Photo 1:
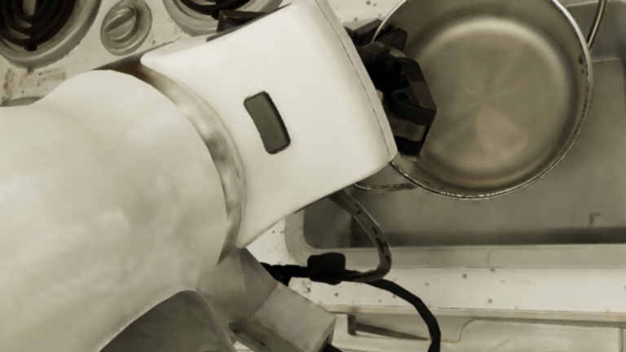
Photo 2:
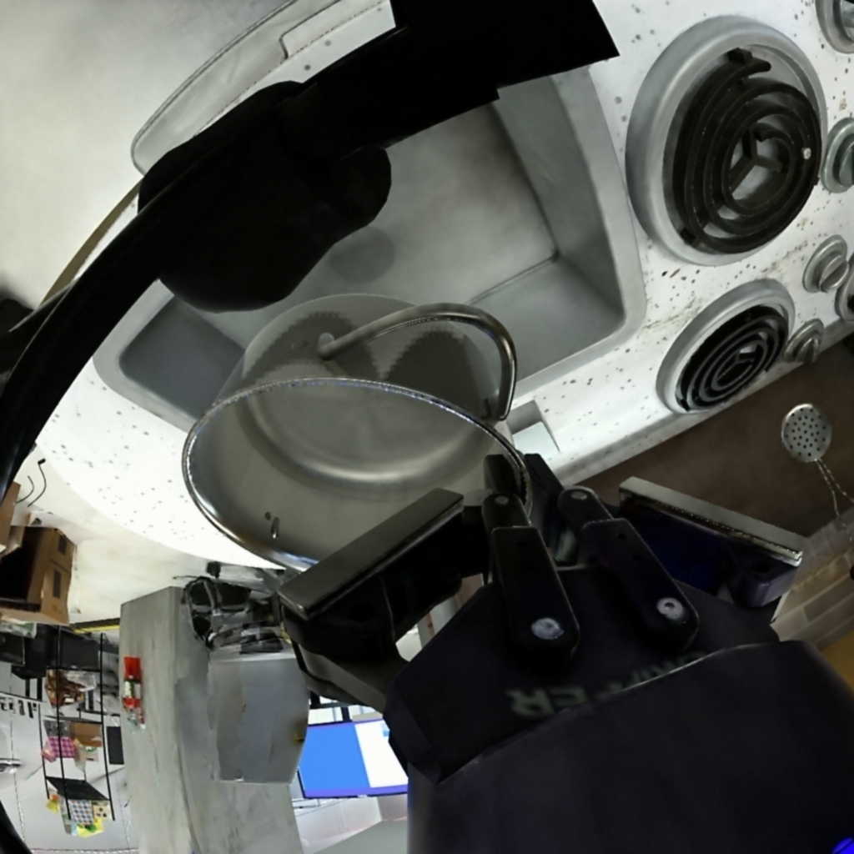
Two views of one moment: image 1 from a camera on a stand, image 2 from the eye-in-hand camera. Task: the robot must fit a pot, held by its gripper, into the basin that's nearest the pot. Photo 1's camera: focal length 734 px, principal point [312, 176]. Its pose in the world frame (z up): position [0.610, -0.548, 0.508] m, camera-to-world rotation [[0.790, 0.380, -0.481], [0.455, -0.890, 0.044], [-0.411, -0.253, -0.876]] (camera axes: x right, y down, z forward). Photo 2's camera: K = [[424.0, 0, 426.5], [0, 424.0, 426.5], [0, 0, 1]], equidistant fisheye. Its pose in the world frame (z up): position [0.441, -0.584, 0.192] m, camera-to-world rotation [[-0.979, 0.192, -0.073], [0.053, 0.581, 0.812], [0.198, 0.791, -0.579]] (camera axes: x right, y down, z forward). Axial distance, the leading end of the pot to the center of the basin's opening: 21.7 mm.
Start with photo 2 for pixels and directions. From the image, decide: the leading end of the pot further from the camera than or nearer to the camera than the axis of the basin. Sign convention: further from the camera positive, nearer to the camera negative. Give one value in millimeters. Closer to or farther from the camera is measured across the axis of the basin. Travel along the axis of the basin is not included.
18.2
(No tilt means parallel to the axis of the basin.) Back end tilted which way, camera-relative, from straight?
Toward the camera.
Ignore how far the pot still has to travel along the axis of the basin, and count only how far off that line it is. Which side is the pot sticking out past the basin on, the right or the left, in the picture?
left
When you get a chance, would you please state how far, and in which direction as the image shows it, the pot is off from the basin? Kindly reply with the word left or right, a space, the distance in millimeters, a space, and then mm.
left 11.8 mm
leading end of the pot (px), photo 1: [481, 101]
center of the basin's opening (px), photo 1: [459, 129]
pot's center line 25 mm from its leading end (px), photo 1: [477, 95]
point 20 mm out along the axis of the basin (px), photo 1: [452, 120]
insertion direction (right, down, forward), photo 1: [0.41, 0.25, 0.88]
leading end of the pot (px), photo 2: [367, 399]
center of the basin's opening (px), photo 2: [382, 334]
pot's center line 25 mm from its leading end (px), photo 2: [361, 440]
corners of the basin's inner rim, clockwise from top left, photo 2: [108, 368], [540, 48], [628, 326], [313, 485]
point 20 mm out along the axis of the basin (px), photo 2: [388, 364]
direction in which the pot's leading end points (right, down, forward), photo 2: [0.00, -0.72, 0.69]
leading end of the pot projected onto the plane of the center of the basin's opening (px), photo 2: [362, 366]
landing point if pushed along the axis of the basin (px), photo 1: [488, 112]
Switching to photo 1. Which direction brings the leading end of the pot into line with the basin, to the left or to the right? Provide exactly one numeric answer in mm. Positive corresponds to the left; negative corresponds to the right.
19.6
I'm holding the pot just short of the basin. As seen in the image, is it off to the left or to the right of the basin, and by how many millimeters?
To the right, 19.6 mm
